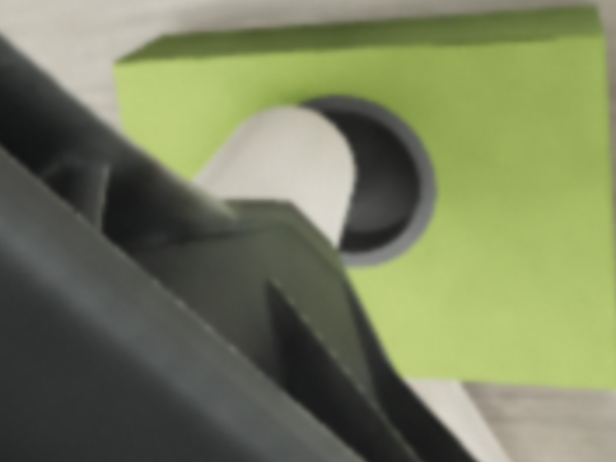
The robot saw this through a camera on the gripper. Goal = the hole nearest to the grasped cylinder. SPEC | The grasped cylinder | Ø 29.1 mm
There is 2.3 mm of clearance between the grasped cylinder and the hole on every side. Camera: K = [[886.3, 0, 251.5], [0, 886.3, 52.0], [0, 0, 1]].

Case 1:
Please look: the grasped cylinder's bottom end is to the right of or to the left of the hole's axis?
Left
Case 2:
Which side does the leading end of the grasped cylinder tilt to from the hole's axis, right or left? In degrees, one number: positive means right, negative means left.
-7
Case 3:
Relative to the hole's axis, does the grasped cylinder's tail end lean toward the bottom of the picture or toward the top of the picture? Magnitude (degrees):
Up, 5 degrees
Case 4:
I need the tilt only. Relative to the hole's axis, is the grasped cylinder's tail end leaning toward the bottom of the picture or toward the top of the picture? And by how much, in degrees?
Up, 5 degrees
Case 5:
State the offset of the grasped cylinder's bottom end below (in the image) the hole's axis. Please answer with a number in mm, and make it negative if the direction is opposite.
-3
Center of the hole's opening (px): (343, 183)
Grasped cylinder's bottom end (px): (288, 170)
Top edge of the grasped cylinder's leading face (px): (289, 105)
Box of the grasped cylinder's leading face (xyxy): [223, 105, 354, 233]
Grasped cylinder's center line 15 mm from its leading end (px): (276, 191)
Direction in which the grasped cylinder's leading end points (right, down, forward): [0.19, -0.16, 0.97]
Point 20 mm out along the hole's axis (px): (322, 220)
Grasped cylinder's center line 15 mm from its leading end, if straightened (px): (268, 196)
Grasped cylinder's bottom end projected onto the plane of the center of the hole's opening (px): (292, 164)
